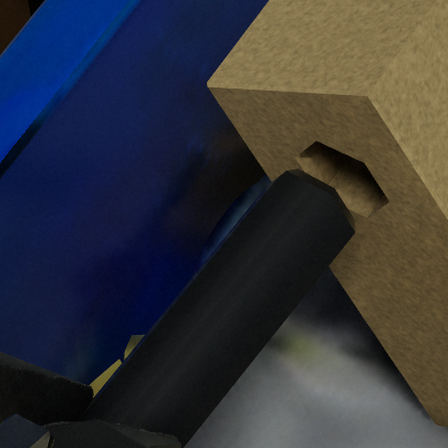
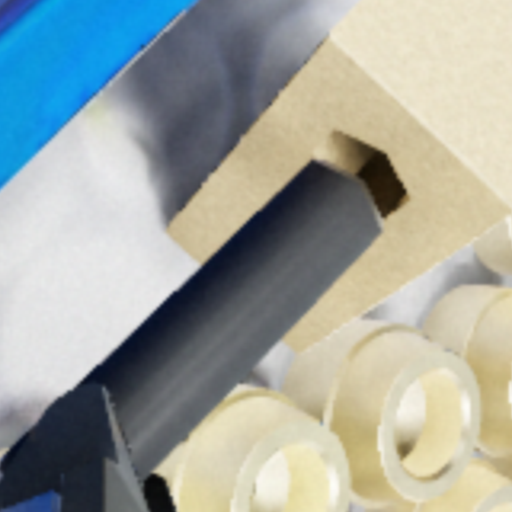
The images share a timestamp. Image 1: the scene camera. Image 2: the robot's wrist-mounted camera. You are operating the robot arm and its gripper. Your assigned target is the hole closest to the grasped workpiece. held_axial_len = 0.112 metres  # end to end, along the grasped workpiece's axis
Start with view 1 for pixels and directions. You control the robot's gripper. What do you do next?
Swing the grasped workpiece's back end 3° right and 2° to the near side, pivoting on its leading end. Shift the grasped workpiece 1 mm right and 1 mm to the far side. Then slide it straight in.
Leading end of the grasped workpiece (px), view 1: [318, 199]
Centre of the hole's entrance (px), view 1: [342, 179]
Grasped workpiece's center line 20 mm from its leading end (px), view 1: [246, 288]
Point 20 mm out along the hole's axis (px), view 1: [276, 269]
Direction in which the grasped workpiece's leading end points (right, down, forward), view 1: [0.58, -0.69, 0.43]
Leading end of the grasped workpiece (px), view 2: [343, 197]
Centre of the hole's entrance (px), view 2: [361, 175]
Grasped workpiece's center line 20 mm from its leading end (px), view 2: [259, 283]
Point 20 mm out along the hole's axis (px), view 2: [285, 263]
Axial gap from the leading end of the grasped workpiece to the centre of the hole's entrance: 6 mm
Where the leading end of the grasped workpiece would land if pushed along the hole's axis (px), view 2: [365, 171]
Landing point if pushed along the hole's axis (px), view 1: [338, 172]
